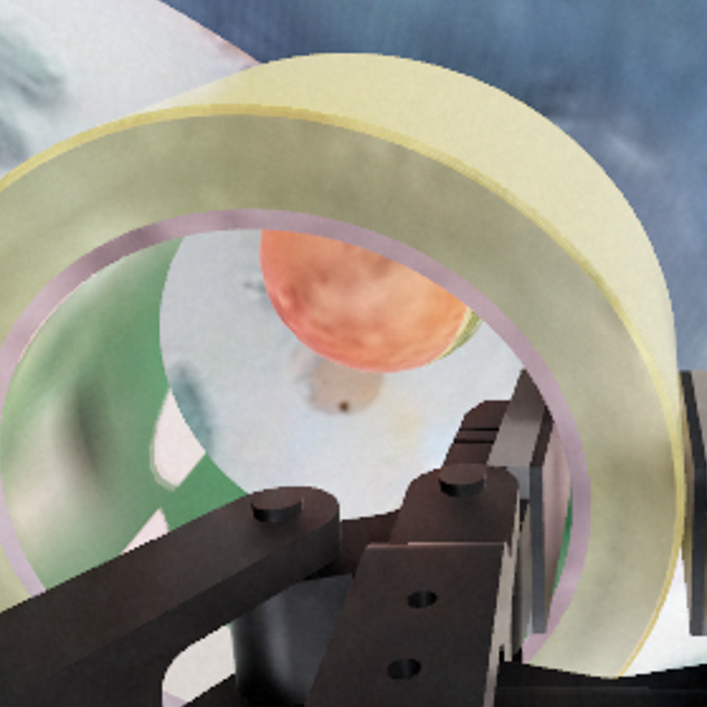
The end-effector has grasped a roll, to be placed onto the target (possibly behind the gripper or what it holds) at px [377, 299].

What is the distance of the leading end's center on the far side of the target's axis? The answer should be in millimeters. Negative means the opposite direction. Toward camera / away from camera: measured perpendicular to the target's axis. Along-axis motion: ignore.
+4.1
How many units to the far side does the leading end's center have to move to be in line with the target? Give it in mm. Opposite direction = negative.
-4.1
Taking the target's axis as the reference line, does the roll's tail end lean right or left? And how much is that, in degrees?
Left, 10 degrees
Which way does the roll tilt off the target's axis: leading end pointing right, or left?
Right
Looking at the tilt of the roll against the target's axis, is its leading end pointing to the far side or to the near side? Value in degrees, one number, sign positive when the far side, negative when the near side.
+1
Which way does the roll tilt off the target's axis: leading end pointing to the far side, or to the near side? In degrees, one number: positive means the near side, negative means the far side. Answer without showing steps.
-1
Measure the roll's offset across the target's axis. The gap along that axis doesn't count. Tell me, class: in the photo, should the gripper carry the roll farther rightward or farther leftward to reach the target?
It should carry it farther leftward.
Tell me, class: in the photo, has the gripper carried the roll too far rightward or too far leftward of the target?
It has carried it too far rightward.
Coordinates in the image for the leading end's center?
(376, 358)
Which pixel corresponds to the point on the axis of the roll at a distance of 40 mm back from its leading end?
(305, 474)
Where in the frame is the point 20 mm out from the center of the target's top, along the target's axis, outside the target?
(369, 345)
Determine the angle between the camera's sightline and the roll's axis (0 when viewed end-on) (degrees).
27 degrees
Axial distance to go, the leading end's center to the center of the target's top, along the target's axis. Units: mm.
16.1 mm
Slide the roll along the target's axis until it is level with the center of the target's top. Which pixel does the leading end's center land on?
(381, 320)
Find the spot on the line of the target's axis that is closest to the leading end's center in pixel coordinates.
(371, 335)
